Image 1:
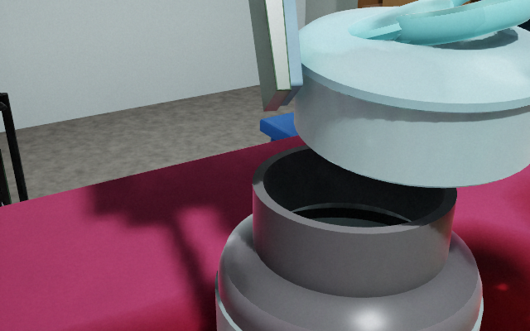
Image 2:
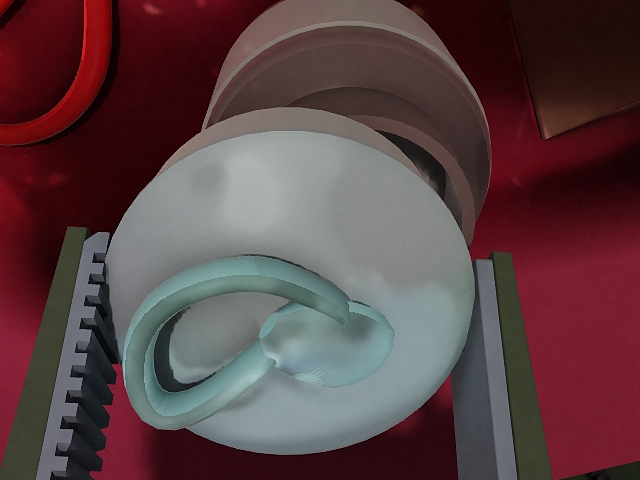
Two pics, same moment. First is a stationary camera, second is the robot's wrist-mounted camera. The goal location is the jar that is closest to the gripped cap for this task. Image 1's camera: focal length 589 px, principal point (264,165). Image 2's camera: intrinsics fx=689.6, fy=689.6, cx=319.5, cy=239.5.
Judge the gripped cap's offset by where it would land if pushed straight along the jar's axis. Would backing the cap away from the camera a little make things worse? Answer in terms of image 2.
No
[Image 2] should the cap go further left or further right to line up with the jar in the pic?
further right
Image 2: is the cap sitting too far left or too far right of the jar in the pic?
too far left
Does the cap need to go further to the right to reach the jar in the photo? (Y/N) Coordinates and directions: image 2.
Y
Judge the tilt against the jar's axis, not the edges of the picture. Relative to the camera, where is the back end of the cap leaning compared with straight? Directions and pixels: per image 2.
Toward the camera
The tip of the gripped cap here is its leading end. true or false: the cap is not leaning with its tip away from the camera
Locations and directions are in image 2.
false
